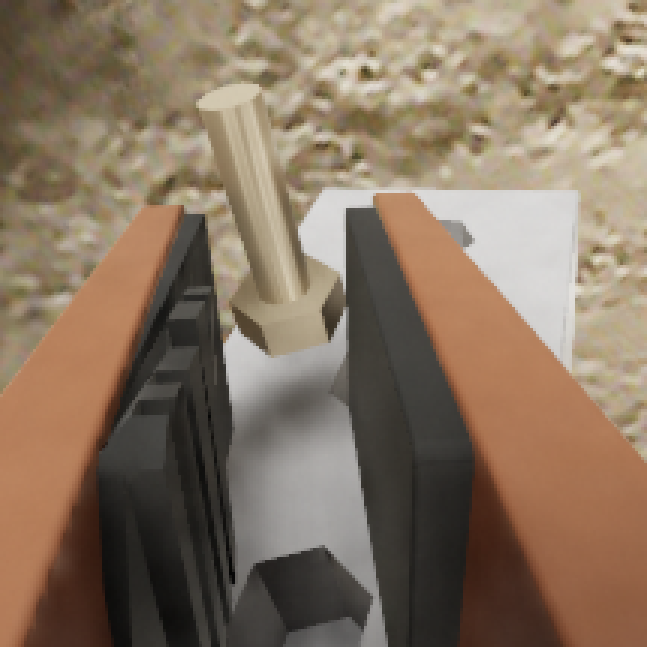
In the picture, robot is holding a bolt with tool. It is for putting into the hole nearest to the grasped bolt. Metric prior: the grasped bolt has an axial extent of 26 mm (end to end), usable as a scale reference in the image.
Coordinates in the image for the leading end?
(293, 318)

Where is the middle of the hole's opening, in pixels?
(384, 377)

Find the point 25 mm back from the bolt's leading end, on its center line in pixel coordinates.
(231, 107)

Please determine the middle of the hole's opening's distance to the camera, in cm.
8.4 cm

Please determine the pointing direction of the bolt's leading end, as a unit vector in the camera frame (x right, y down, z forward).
[0.21, 0.80, 0.56]

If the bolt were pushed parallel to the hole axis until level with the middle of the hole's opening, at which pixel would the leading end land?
(322, 412)

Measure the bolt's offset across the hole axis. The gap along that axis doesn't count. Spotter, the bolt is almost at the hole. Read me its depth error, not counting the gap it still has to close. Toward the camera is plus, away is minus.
+3.1 mm

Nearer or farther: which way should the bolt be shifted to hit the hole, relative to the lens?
Farther

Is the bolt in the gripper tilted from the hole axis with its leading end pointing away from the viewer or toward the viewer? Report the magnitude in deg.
Toward, 1 degree

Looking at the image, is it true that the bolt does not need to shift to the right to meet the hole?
No

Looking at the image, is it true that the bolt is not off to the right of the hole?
Yes

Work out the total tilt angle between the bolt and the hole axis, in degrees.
1 degree
